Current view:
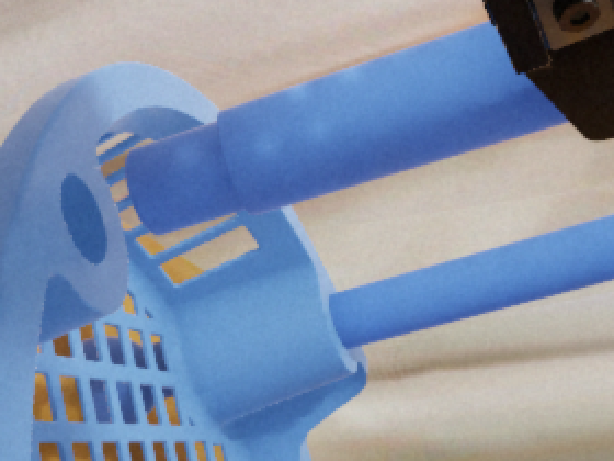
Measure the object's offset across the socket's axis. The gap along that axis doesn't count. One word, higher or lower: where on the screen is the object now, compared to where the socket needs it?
higher
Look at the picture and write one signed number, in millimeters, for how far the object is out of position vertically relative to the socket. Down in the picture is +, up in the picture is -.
-1.1 mm
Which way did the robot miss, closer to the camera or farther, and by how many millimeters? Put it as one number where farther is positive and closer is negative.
+3.0 mm
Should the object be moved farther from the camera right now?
No
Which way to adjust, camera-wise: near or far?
Near.
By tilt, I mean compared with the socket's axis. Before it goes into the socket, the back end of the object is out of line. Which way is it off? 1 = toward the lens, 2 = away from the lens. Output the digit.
2
